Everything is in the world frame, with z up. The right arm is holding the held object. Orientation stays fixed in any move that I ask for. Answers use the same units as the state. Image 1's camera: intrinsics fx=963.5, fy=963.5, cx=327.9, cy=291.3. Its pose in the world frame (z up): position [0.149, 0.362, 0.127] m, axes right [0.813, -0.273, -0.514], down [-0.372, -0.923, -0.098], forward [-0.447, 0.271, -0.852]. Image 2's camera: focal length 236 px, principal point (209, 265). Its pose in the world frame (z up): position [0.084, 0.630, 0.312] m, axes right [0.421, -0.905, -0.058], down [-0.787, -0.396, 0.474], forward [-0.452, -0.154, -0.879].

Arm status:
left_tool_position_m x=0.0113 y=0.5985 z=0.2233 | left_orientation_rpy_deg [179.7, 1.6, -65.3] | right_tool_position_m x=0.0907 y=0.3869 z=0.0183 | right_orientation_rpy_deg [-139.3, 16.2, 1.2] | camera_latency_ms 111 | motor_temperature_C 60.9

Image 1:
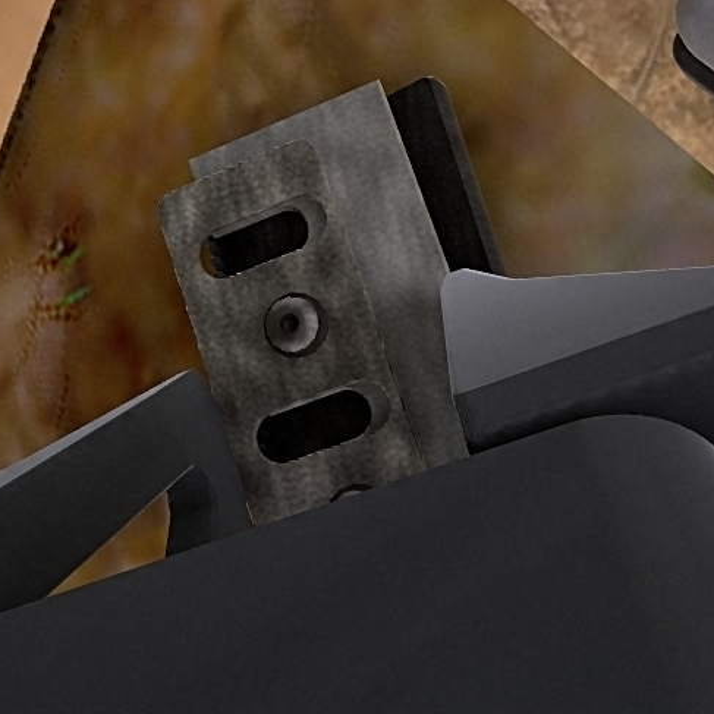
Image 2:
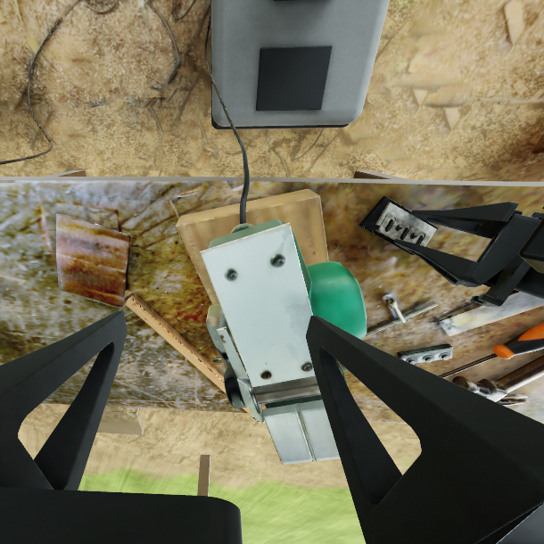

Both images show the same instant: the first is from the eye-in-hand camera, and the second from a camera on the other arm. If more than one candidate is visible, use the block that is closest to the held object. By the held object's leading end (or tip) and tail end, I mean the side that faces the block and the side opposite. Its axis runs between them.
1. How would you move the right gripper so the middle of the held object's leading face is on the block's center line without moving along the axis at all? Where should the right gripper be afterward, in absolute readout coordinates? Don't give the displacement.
x=0.0902 y=0.3869 z=0.0183
